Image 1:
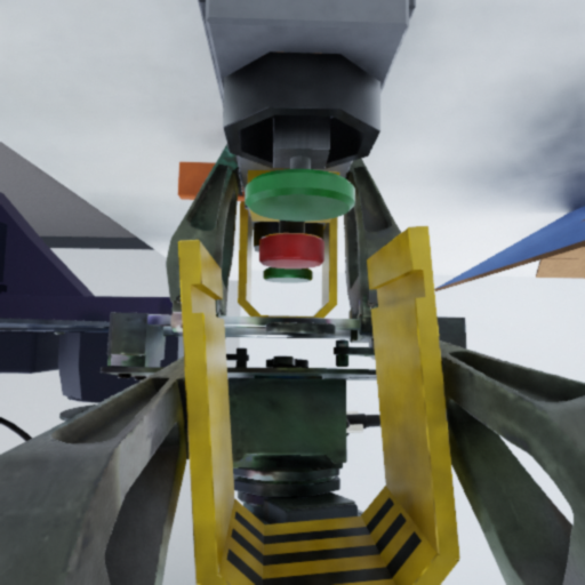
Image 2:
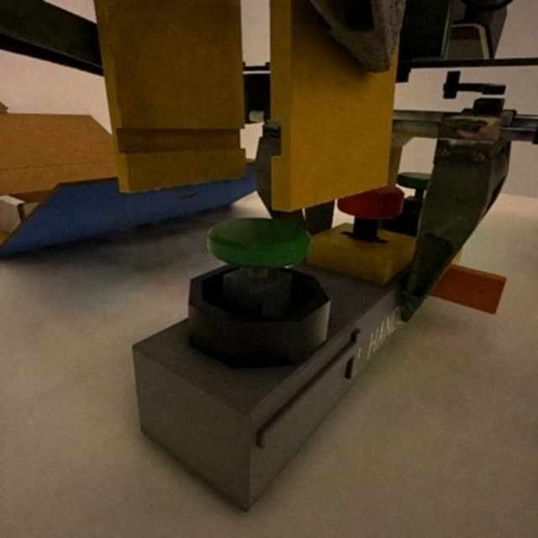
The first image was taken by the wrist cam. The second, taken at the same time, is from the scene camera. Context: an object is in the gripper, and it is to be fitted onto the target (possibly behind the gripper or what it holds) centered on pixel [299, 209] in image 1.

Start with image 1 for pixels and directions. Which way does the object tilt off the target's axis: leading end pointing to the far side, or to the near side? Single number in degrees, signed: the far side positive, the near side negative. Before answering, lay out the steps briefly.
If it were straight, the object would be seen about 80° from end-on
It's seen about 80° from end-on
Its back end leans 80 - 80 = 0°
So: 0
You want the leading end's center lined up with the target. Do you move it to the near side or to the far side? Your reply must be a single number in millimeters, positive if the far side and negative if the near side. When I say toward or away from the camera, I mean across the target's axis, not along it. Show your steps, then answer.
Image 1: leading end at (298, 251), target at (299, 209)
Image 2: leading end at (255, 188), target at (260, 229)
Let g be the gap along the axis, d the offset away from image 1's camera, and s the offset to the right in image 1
s ≈ -0.1 mm
In image 1 it looks 11.7 mm out along the axis: 0.96 g + 0.26 d = 11.7
In image 2 it looks -1.7 mm across the axis (right is positive): 0.57 d - 0.82 s = -1.7
Solving: g = 13.0 mm, d = -3.1 mm
So: 3.1
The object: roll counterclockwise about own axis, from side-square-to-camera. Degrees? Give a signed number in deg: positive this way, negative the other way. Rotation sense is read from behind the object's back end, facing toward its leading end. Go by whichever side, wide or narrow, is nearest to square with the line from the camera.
-4
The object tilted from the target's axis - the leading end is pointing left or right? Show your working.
Leading end at (298, 251)
50 mm back along its center line: (311, 430)
If it were straight, that would be at (296, 431)
The difference has a component of 15.3 px right
At about 3.64 px/mm, that's 15.3 / 3.64 = 4.2 mm
Its back end leans asin(4.2 / 50) = 5° that way, so its leading end points left
So: left
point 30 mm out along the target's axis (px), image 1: (298, 311)
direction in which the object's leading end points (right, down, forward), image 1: [-0.07, -0.99, 0.08]
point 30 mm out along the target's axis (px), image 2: (264, 125)
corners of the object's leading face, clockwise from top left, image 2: (119, 191), (237, 176), (387, 185), (291, 212)
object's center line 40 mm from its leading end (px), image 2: (251, 29)
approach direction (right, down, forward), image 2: [-0.05, 0.92, 0.38]
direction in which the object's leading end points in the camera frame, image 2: [0.02, 0.95, 0.32]
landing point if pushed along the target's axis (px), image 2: (254, 231)
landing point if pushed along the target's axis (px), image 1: (299, 206)
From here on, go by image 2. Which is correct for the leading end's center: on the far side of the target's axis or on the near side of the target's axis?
near side
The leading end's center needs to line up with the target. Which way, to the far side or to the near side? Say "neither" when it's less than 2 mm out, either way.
far side
